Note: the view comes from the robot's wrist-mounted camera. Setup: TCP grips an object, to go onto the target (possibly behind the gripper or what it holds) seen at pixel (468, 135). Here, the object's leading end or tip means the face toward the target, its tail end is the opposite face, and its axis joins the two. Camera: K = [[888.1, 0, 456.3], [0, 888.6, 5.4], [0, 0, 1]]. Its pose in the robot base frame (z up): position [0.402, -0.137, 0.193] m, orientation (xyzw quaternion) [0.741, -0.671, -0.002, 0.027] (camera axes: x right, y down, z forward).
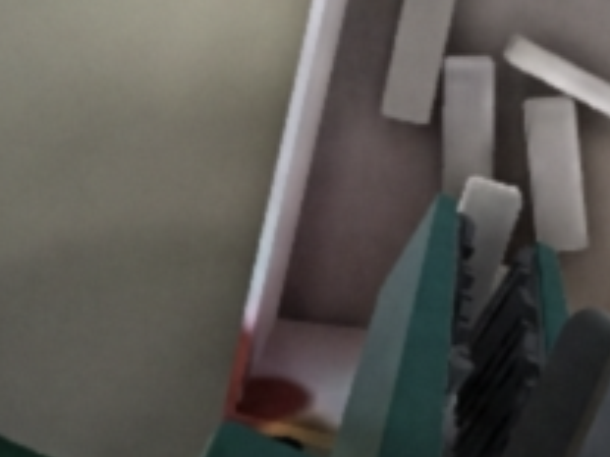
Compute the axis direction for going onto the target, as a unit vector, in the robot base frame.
[0.00, 0.00, -1.00]

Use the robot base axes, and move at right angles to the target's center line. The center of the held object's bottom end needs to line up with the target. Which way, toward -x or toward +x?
+x

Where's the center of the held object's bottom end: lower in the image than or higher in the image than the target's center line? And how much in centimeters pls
lower, 2.09 cm

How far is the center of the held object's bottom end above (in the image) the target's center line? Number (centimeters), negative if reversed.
-2.09

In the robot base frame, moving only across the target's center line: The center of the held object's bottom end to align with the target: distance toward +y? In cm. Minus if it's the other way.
+0.18

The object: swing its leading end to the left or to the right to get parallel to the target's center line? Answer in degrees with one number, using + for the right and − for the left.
0

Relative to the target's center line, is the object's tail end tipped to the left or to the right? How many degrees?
0°

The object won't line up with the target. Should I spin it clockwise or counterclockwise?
Spin it 16° counterclockwise.

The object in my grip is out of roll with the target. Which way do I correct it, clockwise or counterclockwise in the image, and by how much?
Counterclockwise, by 16°.

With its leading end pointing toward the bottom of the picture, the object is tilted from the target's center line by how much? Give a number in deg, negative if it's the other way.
-10

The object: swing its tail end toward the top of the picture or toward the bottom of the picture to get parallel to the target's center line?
up

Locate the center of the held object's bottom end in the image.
(470, 254)

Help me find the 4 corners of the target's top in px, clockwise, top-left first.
(444, 59), (494, 59), (493, 212), (443, 212)

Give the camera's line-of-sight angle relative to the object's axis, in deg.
28°

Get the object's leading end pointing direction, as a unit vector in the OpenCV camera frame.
[-0.03, -0.21, 0.98]

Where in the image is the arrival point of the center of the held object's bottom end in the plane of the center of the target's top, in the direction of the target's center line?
(467, 234)
